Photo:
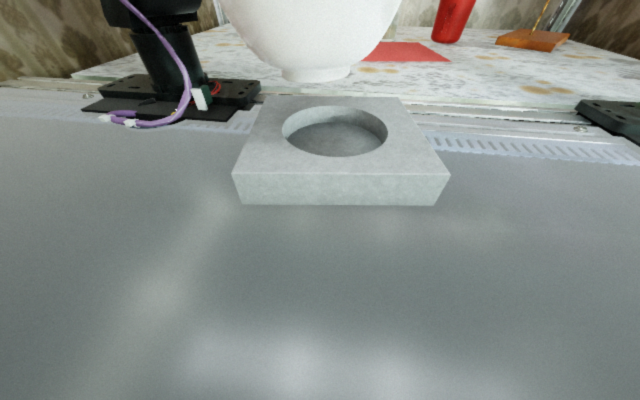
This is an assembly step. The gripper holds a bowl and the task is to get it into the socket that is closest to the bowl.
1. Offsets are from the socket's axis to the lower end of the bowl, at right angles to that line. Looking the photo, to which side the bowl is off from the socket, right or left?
Left
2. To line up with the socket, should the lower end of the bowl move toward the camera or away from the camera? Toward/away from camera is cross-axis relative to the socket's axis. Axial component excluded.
Toward
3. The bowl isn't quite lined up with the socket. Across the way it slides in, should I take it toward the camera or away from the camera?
toward
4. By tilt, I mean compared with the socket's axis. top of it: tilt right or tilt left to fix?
right
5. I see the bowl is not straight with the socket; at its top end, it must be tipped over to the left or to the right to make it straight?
It must be tipped to the right.
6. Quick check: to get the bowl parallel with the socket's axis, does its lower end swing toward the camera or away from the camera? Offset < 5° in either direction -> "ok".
ok
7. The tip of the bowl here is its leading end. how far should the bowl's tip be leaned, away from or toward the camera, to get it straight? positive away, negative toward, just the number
+3°
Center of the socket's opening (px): x=334, y=127
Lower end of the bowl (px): x=315, y=74
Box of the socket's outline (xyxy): [282, 105, 388, 157]
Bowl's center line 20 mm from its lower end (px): x=313, y=40
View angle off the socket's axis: 63°
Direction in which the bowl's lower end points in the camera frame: [0.04, 0.74, 0.67]
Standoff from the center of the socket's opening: 35 mm
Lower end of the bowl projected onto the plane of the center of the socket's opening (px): x=315, y=120
